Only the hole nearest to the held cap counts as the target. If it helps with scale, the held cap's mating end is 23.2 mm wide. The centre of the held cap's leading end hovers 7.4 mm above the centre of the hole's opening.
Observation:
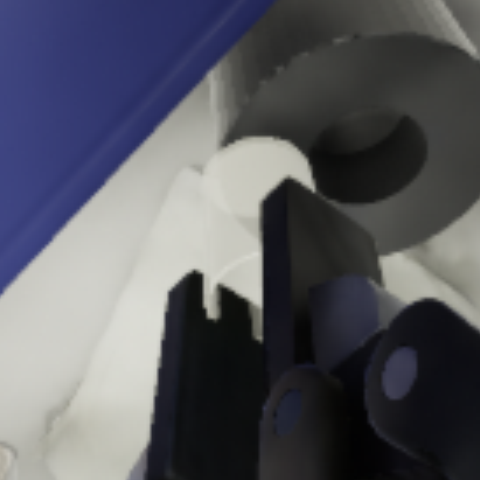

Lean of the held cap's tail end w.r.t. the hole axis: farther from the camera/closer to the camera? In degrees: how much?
0 degrees
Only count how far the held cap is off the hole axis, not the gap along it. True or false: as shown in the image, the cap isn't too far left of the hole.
False
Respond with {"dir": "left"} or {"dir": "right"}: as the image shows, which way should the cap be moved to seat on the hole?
{"dir": "right"}
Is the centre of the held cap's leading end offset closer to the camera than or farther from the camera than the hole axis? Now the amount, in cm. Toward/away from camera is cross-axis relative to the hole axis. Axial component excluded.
Closer, 1.06 cm
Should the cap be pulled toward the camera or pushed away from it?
pushed
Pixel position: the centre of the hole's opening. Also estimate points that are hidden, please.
x=367, y=158
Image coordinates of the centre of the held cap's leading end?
x=255, y=176
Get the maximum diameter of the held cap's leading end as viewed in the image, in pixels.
109 px
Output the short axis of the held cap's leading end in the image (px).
80 px
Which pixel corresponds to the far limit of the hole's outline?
x=376, y=202
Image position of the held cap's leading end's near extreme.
x=243, y=136
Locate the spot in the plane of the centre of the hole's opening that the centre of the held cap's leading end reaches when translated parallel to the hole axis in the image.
x=251, y=152
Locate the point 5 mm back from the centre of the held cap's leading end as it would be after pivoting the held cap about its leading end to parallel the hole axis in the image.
x=258, y=194
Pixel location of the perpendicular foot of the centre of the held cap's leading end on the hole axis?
x=376, y=182
